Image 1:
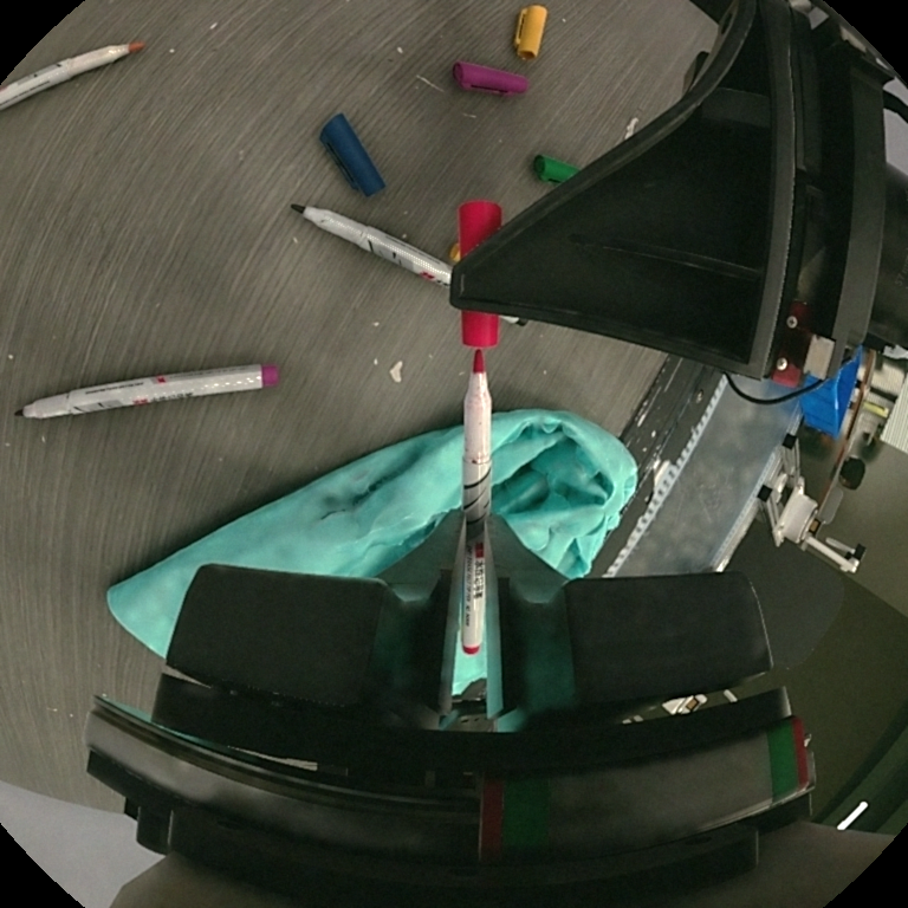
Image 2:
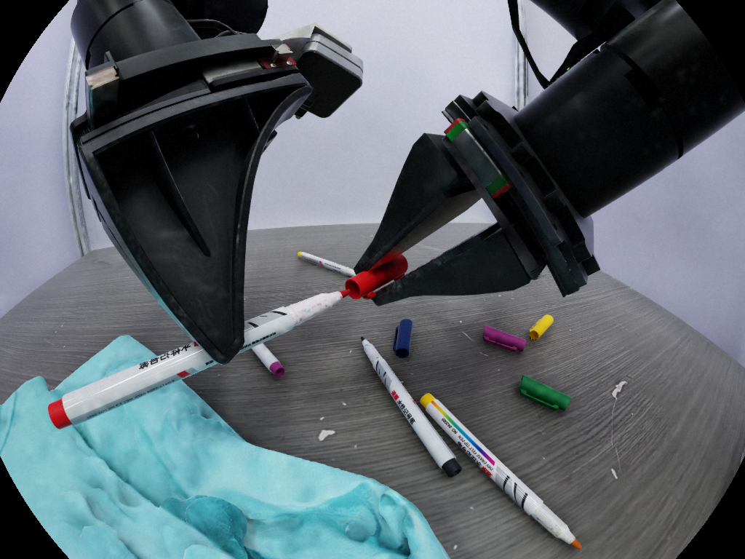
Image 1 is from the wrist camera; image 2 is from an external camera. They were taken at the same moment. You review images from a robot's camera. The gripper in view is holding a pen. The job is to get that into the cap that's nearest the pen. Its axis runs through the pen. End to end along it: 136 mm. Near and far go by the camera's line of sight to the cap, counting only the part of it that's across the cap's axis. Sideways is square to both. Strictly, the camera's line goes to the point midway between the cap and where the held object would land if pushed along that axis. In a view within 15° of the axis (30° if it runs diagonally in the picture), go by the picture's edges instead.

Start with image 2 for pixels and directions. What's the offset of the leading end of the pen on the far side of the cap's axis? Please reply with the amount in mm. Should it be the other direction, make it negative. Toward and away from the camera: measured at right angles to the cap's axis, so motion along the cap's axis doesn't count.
0.3

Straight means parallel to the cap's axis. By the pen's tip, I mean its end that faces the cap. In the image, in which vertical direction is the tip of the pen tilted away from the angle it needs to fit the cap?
Down
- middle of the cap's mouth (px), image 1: (479, 343)
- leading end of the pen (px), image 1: (478, 348)
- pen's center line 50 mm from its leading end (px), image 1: (475, 494)
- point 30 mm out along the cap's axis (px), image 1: (478, 433)
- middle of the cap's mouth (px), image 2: (352, 289)
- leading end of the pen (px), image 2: (350, 291)
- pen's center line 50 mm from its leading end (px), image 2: (257, 330)
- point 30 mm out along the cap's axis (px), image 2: (304, 315)
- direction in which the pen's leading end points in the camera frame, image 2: [0.66, -0.28, 0.70]
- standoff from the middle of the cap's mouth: 1.7 mm
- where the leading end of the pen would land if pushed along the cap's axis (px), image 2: (352, 289)
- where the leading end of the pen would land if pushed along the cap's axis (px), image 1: (478, 343)

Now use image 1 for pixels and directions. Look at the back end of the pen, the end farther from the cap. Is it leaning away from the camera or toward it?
Toward it

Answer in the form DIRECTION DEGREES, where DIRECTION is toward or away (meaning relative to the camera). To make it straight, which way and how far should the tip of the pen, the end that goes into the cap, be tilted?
toward 4
